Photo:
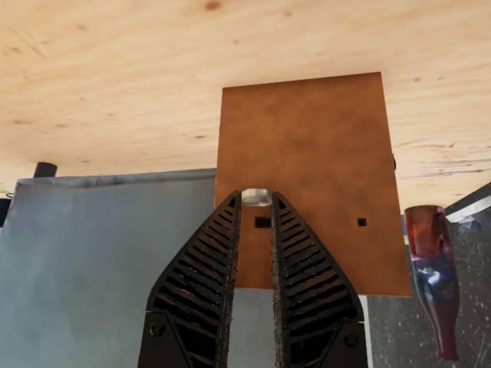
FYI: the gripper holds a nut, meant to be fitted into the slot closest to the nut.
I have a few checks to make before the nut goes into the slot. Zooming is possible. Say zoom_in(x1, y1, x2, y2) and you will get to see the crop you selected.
zoom_in(210, 170, 310, 270)
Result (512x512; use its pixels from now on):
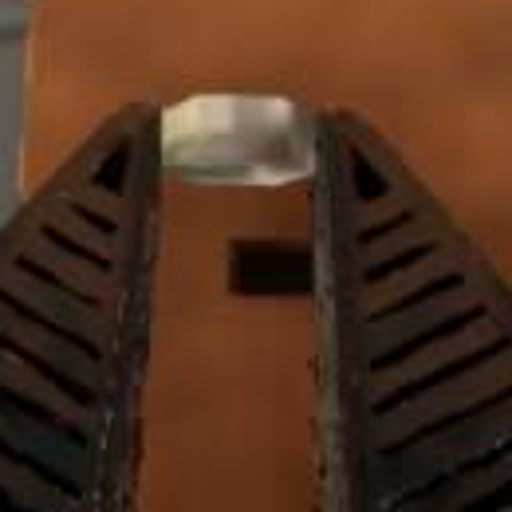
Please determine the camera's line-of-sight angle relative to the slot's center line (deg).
12 deg
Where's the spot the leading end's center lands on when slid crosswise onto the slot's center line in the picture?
(238, 196)
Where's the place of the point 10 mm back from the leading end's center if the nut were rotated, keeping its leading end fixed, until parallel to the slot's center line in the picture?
(217, 126)
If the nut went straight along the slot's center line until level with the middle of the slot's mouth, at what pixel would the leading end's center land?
(288, 234)
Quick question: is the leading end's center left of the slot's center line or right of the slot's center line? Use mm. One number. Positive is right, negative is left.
-0.1
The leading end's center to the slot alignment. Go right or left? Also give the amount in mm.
Right, 0.1 mm
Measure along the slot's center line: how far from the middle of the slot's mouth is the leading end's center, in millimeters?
Unclear when looking along the axis: probably 25 to 42 mm. A side view would help.
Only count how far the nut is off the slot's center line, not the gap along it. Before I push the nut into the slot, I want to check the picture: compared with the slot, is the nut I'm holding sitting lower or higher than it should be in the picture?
higher
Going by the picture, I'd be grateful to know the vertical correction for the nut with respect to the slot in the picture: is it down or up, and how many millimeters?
Down, 3.6 mm
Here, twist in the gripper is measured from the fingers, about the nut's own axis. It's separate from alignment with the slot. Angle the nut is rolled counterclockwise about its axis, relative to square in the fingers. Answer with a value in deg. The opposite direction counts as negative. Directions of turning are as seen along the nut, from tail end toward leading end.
1
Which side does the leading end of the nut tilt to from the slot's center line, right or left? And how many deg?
Left, 11 deg
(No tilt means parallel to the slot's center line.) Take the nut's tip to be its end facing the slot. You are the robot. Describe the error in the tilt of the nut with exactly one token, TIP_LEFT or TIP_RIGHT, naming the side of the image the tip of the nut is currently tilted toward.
TIP_LEFT
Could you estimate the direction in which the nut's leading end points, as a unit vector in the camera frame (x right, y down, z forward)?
[0.02, 0.28, 0.96]
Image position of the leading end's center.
(237, 156)
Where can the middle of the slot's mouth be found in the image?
(290, 266)
